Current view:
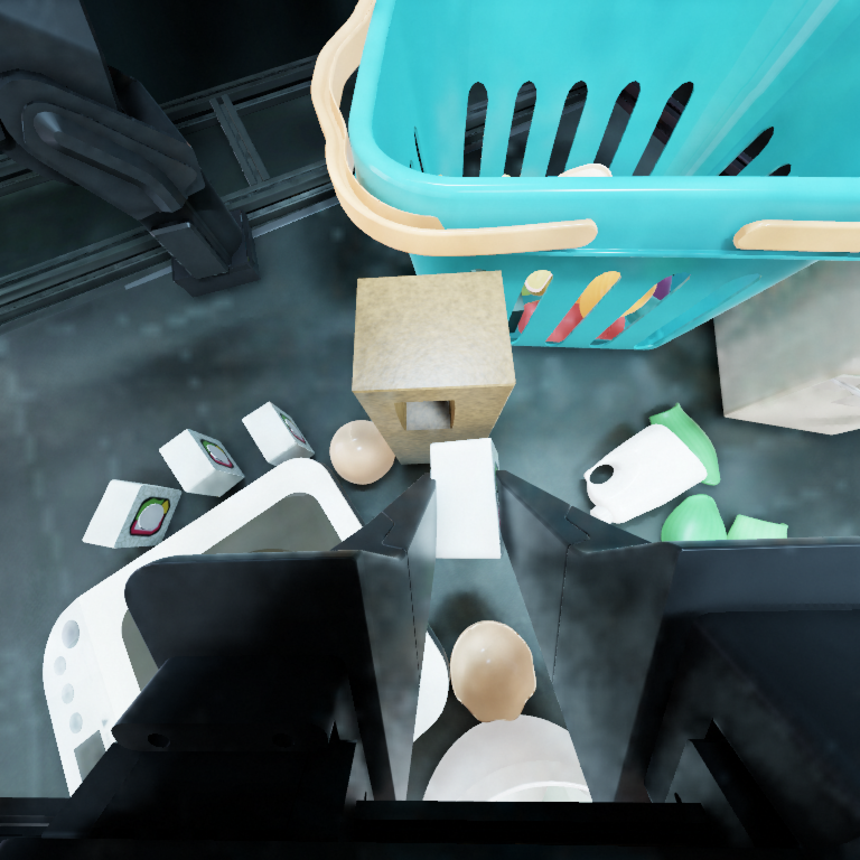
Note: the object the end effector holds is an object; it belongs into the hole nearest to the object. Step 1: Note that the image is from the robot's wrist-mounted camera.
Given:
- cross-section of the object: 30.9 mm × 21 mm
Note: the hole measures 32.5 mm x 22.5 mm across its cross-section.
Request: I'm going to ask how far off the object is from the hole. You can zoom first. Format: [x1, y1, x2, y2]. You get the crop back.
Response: [340, 320, 650, 630]
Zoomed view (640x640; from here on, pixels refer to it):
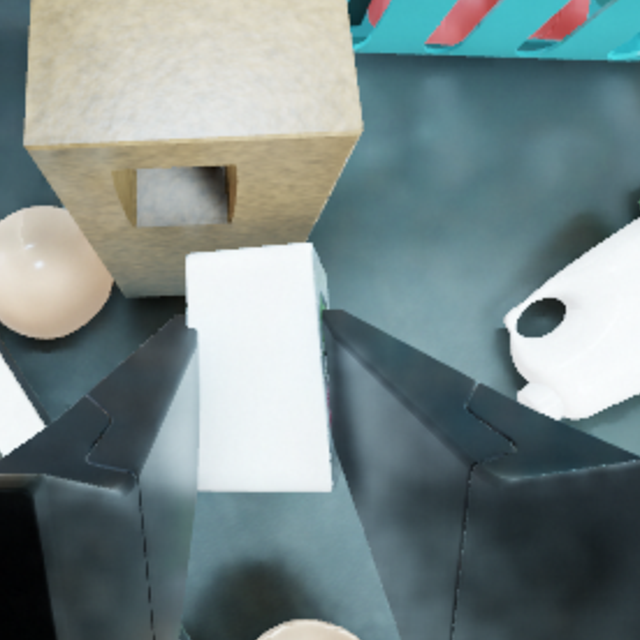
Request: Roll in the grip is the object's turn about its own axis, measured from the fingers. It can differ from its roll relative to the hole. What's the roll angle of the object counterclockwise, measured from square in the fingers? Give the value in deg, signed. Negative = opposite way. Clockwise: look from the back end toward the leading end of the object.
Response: +13
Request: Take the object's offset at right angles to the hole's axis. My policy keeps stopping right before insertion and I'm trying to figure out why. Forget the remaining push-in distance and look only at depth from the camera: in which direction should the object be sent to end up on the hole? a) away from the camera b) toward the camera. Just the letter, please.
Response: a
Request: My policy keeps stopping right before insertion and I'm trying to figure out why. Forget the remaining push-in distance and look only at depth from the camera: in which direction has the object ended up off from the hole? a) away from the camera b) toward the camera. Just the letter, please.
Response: b
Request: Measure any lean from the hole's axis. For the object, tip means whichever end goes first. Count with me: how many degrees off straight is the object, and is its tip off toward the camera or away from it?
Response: 3 degrees, toward the camera.
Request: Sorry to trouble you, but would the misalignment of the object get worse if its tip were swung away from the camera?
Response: No
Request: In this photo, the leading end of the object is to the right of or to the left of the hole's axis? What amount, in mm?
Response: 15.1 mm right
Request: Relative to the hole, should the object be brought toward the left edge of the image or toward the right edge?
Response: It should be brought toward the left edge.
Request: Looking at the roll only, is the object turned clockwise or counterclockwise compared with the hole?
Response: counterclockwise
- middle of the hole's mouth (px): (178, 200)
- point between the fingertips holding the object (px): (248, 342)
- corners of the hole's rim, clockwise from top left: (107, 170), (239, 164), (233, 223), (130, 227)
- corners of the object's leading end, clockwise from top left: (184, 251), (310, 239), (325, 273), (227, 281)
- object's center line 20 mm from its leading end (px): (270, 378)
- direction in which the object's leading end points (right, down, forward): [-0.03, -0.97, 0.26]
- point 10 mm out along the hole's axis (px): (179, 249)
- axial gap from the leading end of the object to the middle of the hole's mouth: 14.8 mm
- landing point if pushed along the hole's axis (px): (257, 187)
